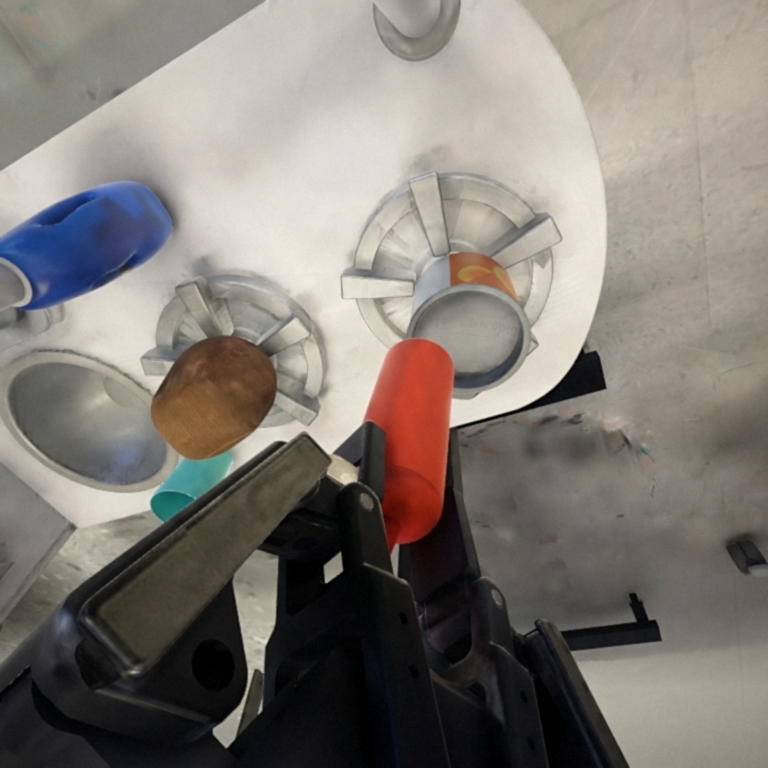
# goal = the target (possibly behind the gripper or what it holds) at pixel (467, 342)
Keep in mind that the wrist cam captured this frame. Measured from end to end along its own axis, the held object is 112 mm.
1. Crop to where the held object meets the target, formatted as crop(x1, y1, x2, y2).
crop(260, 220, 620, 580)
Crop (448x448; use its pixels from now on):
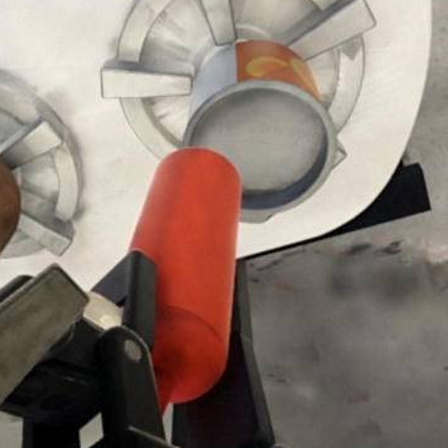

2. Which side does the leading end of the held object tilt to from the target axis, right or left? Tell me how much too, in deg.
5 degrees right

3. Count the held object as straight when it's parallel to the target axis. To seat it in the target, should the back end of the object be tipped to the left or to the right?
right

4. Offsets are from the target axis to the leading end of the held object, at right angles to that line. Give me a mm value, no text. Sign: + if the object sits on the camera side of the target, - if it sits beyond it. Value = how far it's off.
4.7

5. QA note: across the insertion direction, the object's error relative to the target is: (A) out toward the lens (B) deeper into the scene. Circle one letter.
A

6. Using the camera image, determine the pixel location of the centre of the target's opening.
[258, 152]

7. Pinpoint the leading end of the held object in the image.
[197, 184]

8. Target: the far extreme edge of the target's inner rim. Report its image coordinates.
[258, 209]

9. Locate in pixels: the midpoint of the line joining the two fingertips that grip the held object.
[170, 313]

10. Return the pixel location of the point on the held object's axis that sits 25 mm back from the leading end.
[189, 222]

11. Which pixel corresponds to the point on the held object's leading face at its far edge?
[200, 219]

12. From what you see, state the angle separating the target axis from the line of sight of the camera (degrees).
29

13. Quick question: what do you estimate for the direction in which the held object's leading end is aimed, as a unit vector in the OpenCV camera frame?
[0.18, -0.56, 0.81]

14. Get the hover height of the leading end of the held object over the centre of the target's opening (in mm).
31.1

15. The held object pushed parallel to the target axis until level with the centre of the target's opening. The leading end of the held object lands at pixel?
[199, 146]

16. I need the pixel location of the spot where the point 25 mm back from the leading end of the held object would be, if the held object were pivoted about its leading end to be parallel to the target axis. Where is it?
[195, 221]

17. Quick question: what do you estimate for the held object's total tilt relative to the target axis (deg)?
5
